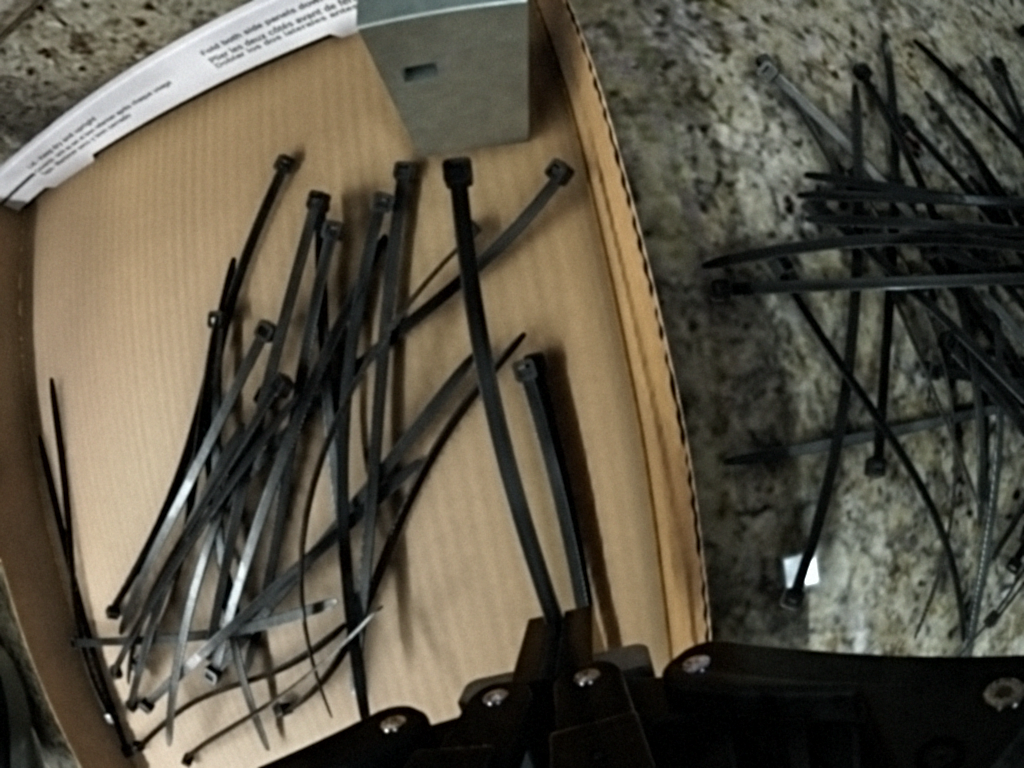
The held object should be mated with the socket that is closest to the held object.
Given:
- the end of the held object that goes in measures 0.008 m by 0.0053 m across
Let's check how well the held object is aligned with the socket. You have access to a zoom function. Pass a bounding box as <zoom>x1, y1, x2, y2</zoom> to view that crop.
<zoom>240, 0, 550, 310</zoom>
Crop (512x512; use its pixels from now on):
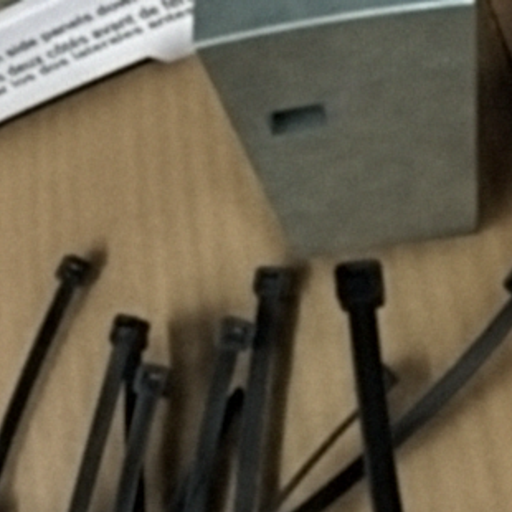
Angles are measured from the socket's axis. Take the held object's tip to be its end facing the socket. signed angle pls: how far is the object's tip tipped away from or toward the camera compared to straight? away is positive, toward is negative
+2°
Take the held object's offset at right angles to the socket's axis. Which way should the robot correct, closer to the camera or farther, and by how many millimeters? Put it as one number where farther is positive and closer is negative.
+1 mm
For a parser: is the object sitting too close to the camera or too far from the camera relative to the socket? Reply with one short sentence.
It is too close to the camera.
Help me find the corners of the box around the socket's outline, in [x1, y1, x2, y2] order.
[262, 102, 329, 136]
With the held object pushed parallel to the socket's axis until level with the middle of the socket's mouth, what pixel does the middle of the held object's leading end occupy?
x=340, y=112
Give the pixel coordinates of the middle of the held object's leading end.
x=355, y=263
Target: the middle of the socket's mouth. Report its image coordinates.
x=296, y=119
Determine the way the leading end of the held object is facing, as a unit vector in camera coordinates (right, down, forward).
[-0.26, -0.96, 0.03]
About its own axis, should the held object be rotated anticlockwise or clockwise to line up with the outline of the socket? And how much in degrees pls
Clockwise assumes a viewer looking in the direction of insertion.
Anticlockwise, 2°
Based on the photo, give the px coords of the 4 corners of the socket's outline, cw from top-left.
x=262, y=113, x=322, y=102, x=329, y=126, x=272, y=136
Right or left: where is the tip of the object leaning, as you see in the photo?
left
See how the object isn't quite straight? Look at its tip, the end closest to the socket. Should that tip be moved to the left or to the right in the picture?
Right
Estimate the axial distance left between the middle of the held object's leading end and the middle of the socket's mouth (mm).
30 mm
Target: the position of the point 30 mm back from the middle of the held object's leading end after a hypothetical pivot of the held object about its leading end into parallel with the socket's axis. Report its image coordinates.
x=375, y=446
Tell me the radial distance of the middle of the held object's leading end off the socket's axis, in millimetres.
7 mm
